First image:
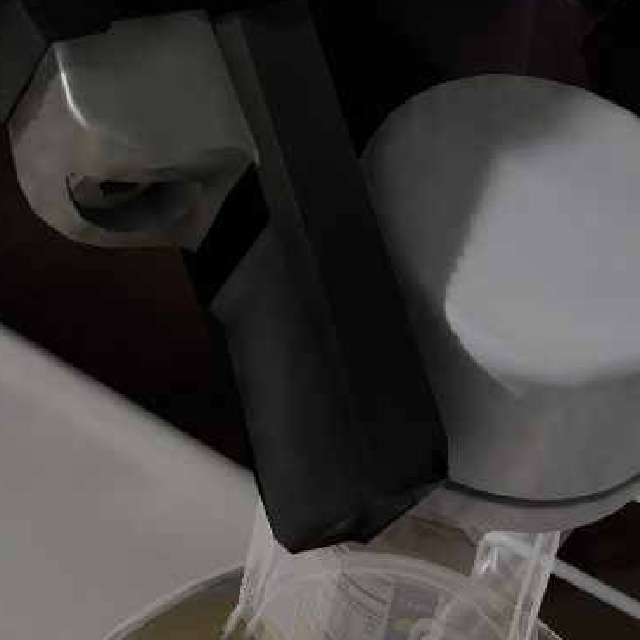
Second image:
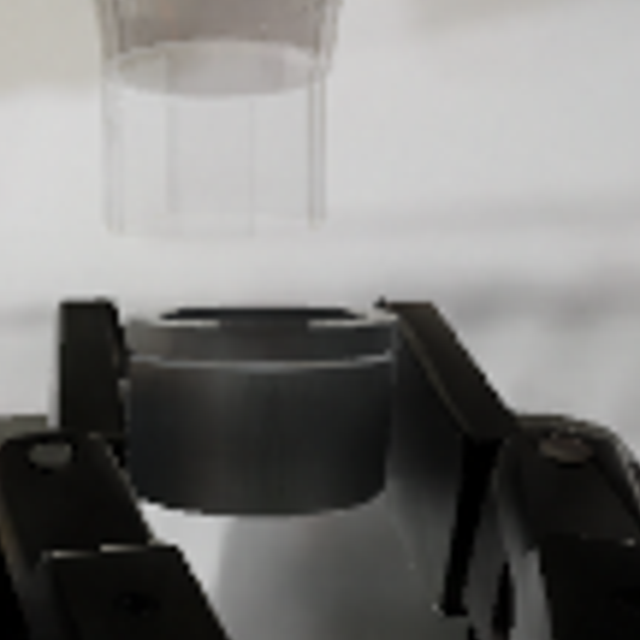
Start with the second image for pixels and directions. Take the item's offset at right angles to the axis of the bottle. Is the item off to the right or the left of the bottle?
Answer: It's off to the right.
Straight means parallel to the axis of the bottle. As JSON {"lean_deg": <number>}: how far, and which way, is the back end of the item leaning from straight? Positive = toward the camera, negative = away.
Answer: {"lean_deg": -8}
